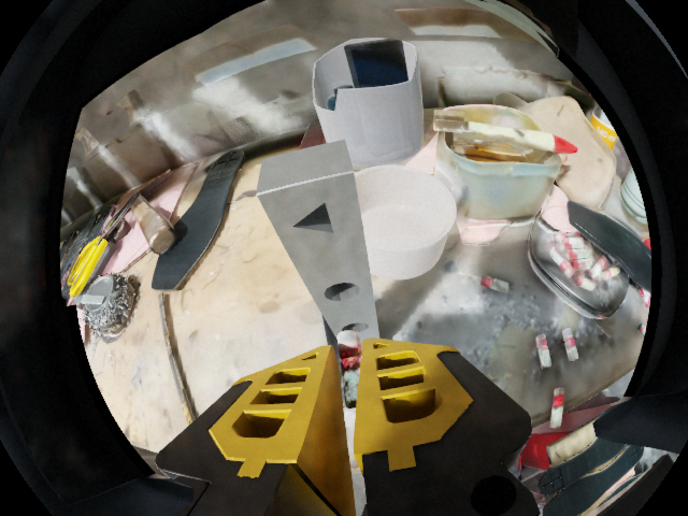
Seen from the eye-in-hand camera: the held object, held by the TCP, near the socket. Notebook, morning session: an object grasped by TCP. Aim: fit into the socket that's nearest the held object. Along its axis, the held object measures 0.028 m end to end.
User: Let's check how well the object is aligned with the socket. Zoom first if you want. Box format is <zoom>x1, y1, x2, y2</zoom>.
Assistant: <zoom>240, 250, 410, 420</zoom>
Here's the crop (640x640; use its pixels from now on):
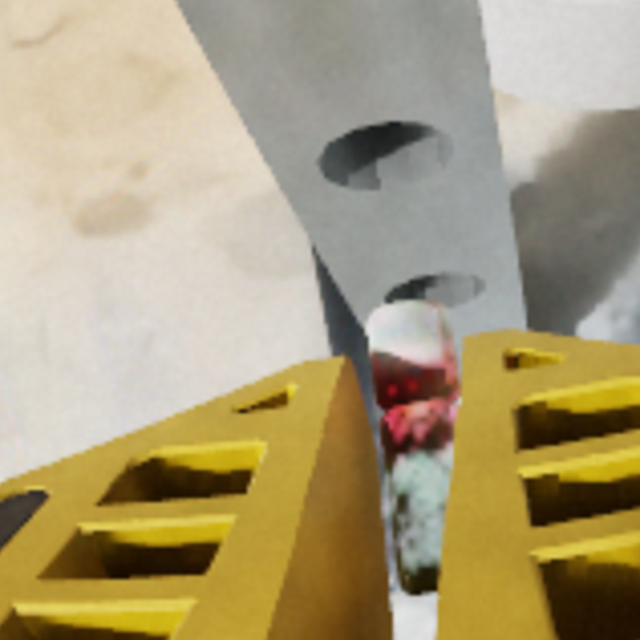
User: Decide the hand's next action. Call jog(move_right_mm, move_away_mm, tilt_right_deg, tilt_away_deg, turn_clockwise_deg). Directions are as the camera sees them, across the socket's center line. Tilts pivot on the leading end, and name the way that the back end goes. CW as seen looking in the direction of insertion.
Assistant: jog(0.1, -3.8, 0, -5, 0)
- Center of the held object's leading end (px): x=407, y=309
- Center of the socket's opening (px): x=386, y=157
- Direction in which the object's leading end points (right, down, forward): [-0.12, -0.85, 0.52]
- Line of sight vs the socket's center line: 61°
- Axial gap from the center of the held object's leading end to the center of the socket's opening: 0.0155 m
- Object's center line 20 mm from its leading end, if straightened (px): x=435, y=504
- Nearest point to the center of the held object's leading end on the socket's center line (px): x=406, y=295
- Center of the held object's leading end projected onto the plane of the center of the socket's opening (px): x=387, y=175
